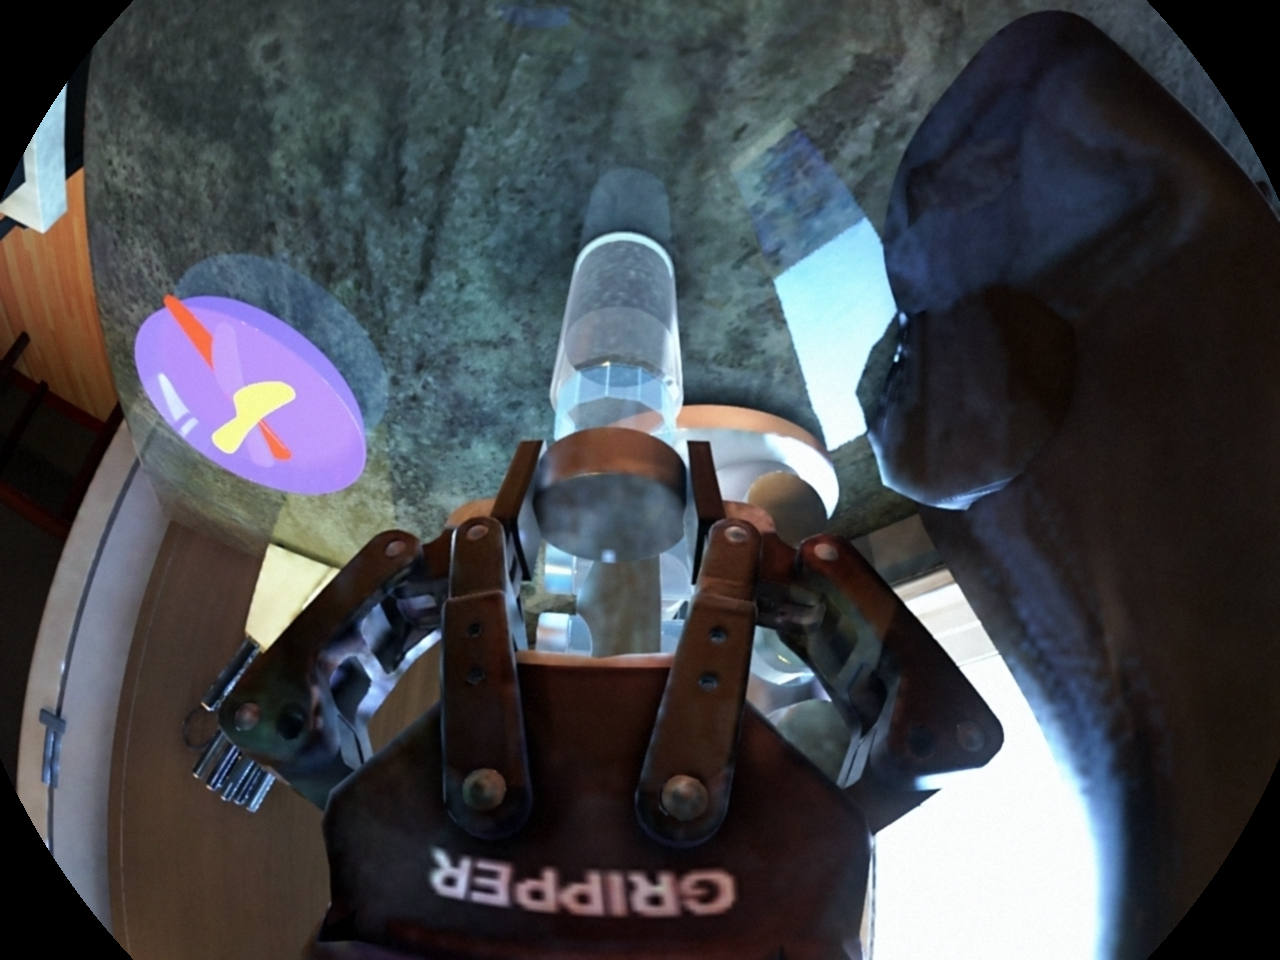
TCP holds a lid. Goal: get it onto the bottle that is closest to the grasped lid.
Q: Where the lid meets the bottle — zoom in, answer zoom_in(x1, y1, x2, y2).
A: zoom_in(490, 390, 700, 600)
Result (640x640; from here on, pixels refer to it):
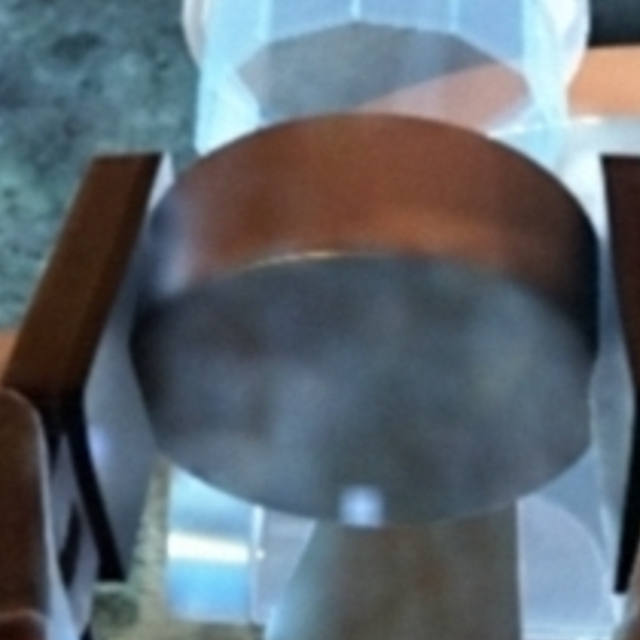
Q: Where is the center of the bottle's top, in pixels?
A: [378, 138]
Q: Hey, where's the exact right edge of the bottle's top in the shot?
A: [562, 148]
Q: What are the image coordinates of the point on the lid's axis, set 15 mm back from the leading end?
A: [366, 405]
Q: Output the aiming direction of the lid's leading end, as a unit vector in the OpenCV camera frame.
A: [0.00, -0.78, 0.63]
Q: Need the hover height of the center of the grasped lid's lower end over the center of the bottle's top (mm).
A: 15 mm
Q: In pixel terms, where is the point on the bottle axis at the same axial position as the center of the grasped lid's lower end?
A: [371, 268]
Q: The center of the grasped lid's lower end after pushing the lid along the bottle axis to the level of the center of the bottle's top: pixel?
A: [379, 140]
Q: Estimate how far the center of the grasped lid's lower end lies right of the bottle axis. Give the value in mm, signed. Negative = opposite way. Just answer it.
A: 0
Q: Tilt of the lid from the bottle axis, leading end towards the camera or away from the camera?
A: away
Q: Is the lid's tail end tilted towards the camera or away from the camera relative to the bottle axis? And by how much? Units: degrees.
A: towards, 6°
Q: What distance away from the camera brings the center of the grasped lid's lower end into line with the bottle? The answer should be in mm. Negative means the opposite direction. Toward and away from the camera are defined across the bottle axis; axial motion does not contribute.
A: 0
